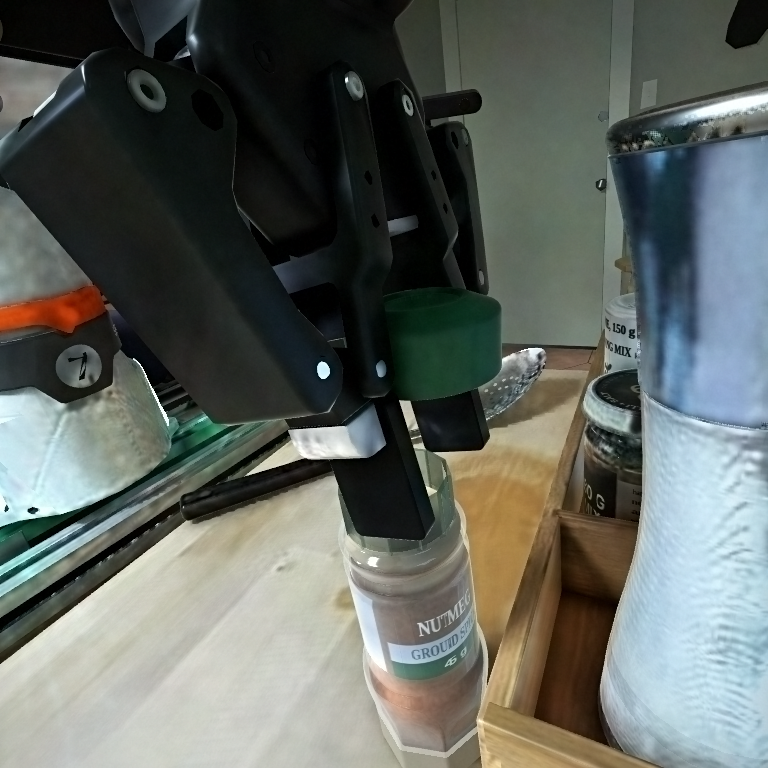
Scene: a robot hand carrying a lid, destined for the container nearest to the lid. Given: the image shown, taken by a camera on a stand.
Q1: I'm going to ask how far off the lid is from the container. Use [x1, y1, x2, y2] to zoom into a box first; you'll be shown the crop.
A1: [290, 220, 680, 610]
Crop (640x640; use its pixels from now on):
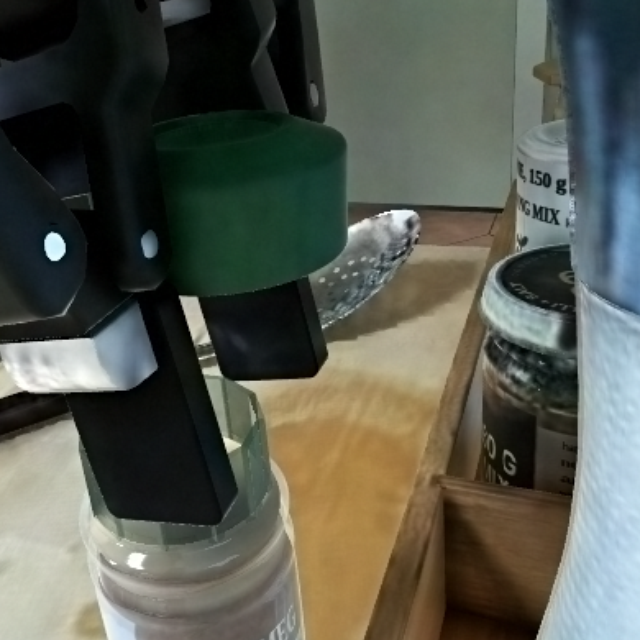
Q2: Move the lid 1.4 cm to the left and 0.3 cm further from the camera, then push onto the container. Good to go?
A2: Yes. It's already straight, so go ahead.
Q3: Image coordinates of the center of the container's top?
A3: (169, 420)
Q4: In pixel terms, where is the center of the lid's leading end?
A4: (223, 246)
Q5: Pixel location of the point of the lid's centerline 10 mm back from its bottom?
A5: (216, 187)
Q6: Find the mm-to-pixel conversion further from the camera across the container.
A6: 3.0
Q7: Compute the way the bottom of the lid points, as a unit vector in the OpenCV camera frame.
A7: [0.14, 0.92, 0.37]
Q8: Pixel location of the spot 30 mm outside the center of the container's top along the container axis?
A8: (143, 271)
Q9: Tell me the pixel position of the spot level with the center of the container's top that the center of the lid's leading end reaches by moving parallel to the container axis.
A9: (245, 419)
